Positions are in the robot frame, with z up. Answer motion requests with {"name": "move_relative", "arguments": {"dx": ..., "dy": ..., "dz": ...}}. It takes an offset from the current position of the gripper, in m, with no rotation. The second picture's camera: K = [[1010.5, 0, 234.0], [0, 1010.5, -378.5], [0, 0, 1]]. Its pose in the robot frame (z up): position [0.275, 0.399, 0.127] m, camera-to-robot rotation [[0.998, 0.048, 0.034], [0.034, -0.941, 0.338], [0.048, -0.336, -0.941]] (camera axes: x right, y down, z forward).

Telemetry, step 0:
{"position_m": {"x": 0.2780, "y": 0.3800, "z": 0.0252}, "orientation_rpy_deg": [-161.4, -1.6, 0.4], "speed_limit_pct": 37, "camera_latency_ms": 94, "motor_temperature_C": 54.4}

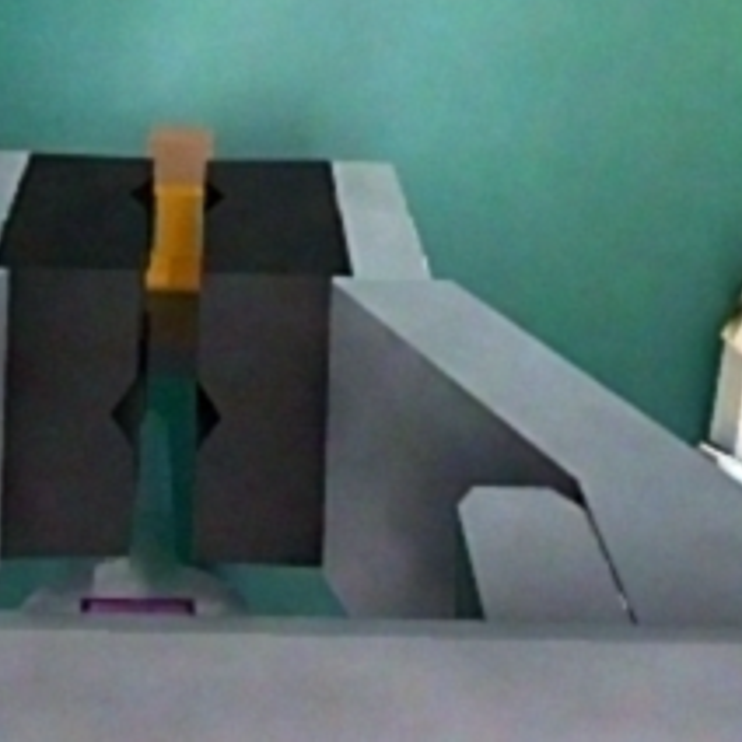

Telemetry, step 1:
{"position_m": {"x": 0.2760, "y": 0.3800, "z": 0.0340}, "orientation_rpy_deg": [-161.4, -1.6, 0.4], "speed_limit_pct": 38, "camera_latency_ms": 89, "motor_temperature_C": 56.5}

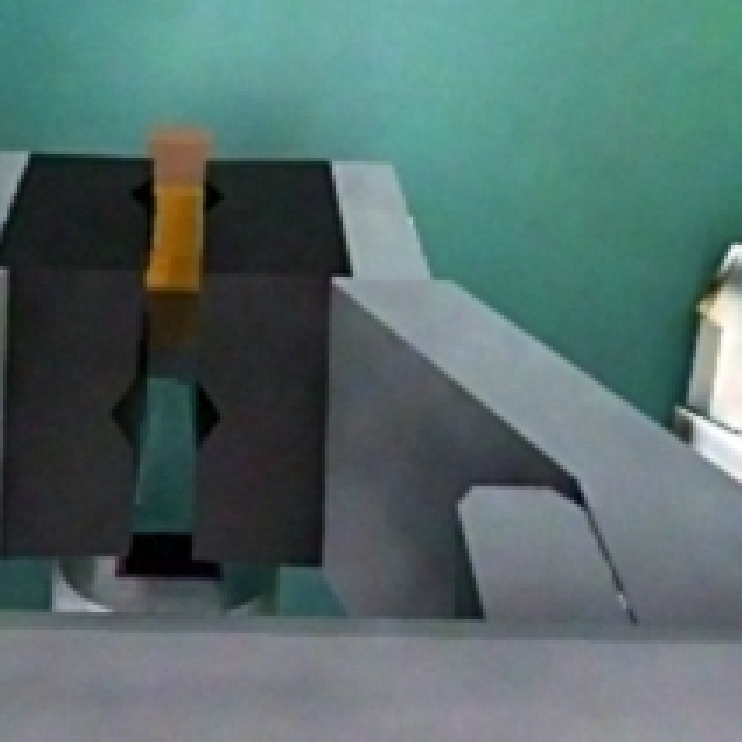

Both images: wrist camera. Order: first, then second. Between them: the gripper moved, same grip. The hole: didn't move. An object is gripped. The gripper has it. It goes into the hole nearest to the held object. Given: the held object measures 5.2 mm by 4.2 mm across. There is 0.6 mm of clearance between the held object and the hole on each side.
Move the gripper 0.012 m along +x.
{"name": "move_relative", "arguments": {"dx": 0.0120, "dy": 0.0000, "dz": 0.0000}}
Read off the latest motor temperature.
56.5 C
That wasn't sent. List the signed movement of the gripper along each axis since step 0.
{"x": -0.0020, "y": 0.0000, "z": 0.0088}
